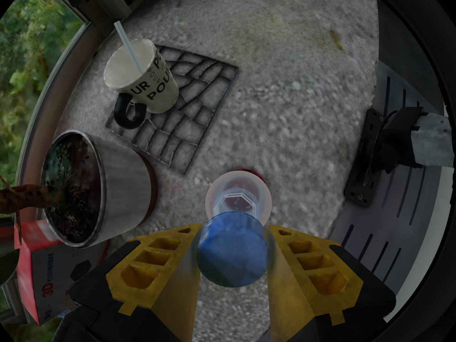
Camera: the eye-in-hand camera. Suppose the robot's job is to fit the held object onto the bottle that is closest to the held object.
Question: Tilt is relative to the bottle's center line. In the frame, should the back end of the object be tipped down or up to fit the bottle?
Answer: up
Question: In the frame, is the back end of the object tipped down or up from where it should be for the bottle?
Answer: down
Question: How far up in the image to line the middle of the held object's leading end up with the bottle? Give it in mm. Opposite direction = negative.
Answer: 9
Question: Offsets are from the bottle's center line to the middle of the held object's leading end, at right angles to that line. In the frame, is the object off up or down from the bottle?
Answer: down
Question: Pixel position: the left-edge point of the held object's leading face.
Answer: (201, 240)
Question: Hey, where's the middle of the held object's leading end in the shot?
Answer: (233, 240)
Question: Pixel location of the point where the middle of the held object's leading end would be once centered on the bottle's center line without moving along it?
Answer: (232, 222)
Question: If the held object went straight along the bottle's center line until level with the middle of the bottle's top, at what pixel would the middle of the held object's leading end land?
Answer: (235, 231)
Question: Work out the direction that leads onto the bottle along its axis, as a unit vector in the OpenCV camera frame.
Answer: [0.09, 0.07, 0.99]
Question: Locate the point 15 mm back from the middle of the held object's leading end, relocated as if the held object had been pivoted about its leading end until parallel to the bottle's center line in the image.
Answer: (231, 251)
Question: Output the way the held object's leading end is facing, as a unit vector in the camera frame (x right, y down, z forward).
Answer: [0.04, -0.10, 0.99]
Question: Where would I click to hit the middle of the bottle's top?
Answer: (234, 216)
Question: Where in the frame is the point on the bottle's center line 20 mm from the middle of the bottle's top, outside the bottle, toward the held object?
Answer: (232, 223)
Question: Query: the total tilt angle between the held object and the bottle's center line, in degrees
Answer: 10 deg
